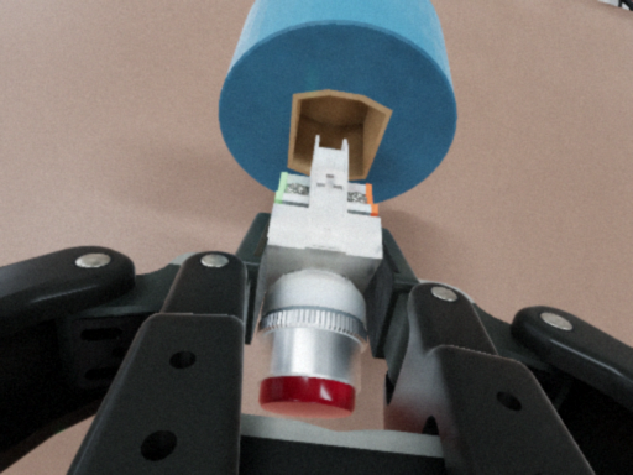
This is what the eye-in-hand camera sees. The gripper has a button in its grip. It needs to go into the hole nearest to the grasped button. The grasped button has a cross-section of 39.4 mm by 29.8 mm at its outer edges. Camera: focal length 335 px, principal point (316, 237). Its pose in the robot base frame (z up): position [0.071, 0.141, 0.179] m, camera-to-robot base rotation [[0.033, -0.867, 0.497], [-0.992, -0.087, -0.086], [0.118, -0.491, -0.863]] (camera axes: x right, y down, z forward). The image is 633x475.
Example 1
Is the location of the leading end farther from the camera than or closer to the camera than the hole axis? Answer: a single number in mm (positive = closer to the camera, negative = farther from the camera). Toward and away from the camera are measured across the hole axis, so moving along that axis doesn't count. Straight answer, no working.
1
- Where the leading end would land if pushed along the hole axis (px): (327, 140)
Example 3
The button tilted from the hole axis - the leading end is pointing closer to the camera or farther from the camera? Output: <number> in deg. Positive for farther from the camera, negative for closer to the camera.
6
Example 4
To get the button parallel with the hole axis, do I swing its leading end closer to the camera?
Yes
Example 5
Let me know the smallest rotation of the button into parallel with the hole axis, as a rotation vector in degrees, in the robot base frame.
[0, -6, 0]
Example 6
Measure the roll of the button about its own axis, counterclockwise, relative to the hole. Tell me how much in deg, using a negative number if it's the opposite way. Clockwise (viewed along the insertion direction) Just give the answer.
0
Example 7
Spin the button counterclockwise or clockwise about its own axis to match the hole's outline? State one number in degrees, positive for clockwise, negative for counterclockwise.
0
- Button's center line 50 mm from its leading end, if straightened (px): (313, 296)
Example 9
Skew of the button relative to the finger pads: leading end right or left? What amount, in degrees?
Left, 1°
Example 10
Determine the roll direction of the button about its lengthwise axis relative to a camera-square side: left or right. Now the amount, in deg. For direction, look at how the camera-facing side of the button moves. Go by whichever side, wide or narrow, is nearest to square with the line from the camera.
Right, 5°
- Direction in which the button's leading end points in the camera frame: [0.07, -0.81, 0.59]
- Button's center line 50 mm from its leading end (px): (315, 290)
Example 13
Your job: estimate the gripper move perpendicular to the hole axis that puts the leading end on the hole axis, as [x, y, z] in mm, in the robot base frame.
[-0.1, -2.8, -0.6]
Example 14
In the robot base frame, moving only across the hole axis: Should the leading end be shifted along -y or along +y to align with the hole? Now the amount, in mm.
-y, 3 mm
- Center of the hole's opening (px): (334, 142)
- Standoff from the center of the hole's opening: 17 mm
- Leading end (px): (324, 171)
